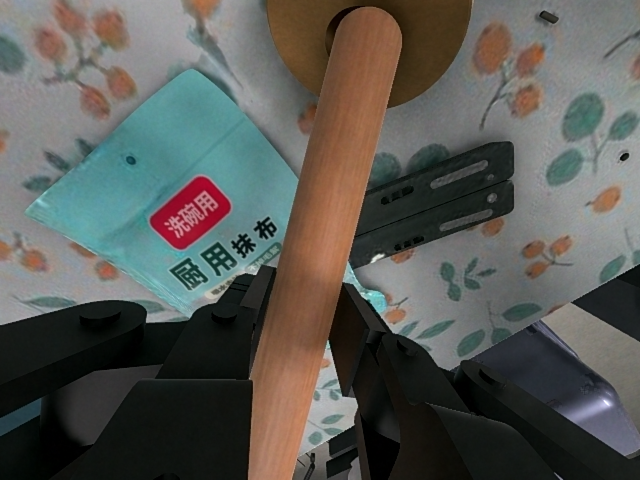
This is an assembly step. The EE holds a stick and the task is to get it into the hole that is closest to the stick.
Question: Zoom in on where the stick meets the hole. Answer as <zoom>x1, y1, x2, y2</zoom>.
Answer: <zoom>180, 0, 500, 320</zoom>
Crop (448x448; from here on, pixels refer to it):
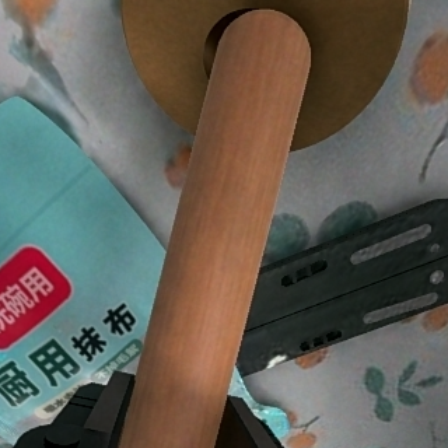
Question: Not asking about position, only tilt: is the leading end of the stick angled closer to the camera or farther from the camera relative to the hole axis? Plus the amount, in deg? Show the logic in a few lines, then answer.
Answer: If it were straight, the stick would be seen about 42° from end-on
It's seen about 47° from end-on
Its rear end leans 47 - 42 = 5° farther from the camera, so its leading end points closer to the camera
Answer: closer, 5°
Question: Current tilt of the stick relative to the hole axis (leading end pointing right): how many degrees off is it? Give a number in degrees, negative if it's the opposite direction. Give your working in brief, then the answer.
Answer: Leading end at [264, 54]
50 mm back along its center line: [220, 230]
If it were straight, that would be at [224, 225]
The difference has a component of 3.0 px left
At about 3.61 px/mm, that's 3.0 / 3.61 = 0.8 mm
Its rear end leans asin(0.8 / 50) = 1° that way, so its leading end points right
Answer: 1
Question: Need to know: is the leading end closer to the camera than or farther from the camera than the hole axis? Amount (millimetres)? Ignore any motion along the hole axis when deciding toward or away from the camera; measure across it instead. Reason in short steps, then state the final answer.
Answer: Leading end at [264, 54], hole at [250, 65]
Gap along the axis ≈ 2.3 mm
Pushed straight in, it lands at [266, 46]
Its miss has a component of 22.6 px closer to the camera
Scale that way ≈ 3.54 px/mm
Offset = 22.6 / 3.54 = 6.4 mm
Answer: closer, 6.4 mm
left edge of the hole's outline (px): [202, 54]
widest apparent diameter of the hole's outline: 100 px
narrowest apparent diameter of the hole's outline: 96 px
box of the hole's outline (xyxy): [203, 8, 300, 107]
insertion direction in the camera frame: [0.23, -0.97, 0.05]
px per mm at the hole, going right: 3.3
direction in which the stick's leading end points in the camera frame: [0.24, -0.97, -0.04]
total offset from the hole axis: 7.2 mm
